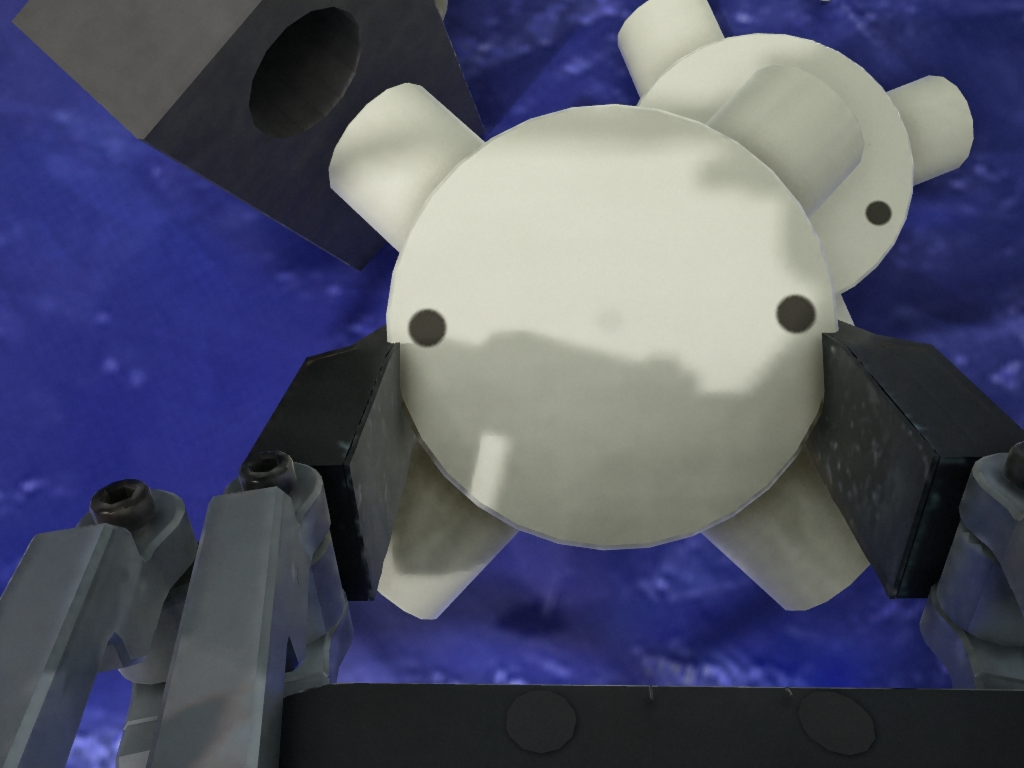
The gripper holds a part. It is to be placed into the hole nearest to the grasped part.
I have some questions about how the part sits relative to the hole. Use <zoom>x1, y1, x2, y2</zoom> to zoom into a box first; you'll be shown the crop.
<zoom>220, 0, 830, 610</zoom>
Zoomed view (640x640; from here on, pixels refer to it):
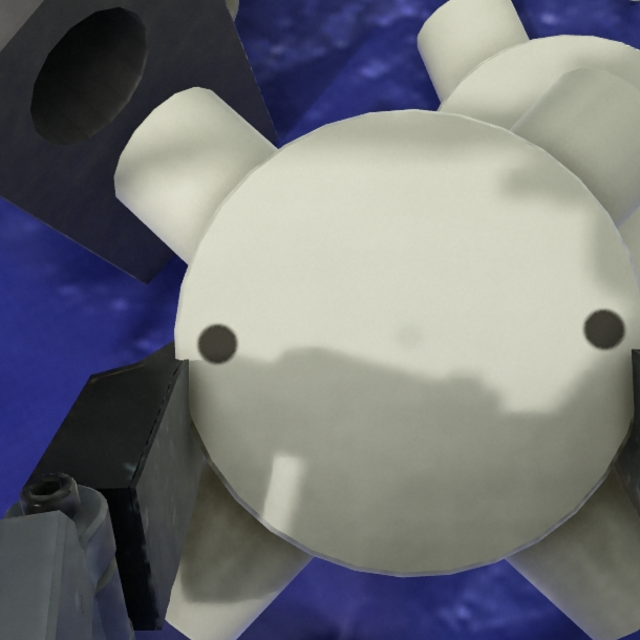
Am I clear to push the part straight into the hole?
Not yet. Move the part 7.4 mm toward the viewer. Then push it straight in.
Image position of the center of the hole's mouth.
[92, 80]
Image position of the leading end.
[164, 146]
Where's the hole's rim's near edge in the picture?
[53, 46]
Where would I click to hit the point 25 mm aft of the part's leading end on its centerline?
[268, 241]
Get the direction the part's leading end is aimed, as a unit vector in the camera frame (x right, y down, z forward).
[-0.73, -0.68, 0.08]
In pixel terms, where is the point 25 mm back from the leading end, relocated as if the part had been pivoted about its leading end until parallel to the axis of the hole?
[269, 238]
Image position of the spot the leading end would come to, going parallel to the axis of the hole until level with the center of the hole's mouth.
[110, 98]
